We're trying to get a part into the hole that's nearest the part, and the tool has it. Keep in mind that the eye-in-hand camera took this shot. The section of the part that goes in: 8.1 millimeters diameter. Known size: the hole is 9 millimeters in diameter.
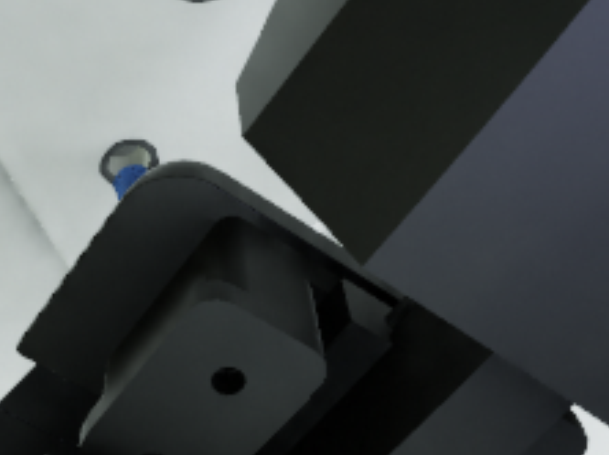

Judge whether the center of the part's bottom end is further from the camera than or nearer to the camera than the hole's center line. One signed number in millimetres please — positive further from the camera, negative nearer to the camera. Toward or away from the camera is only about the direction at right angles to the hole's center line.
-5.7
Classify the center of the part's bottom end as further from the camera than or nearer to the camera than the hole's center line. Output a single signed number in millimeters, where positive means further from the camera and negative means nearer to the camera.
-5.7
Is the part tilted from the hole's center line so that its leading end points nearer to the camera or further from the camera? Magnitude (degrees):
Unclear from this view: probably between 15.0° nearer and 14.0° further. A closer look or another angle would help.
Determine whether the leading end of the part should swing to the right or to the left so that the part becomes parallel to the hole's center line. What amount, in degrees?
Hard to tell from this view: somewhere between 18.0° left and 12.0° right. A closer look or another angle would help.
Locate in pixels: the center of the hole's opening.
(129, 163)
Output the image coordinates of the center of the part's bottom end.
(132, 180)
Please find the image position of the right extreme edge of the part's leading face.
(152, 172)
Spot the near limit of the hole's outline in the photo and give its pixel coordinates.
(123, 146)
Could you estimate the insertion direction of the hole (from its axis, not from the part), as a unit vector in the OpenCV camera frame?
[-0.24, -0.61, 0.75]
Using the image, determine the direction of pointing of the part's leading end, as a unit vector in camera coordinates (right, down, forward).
[-0.32, -0.66, 0.68]
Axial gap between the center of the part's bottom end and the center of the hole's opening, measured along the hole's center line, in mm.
13.8 mm
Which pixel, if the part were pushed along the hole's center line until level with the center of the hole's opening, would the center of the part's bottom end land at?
(119, 143)
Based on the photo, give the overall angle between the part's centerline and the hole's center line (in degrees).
6.5
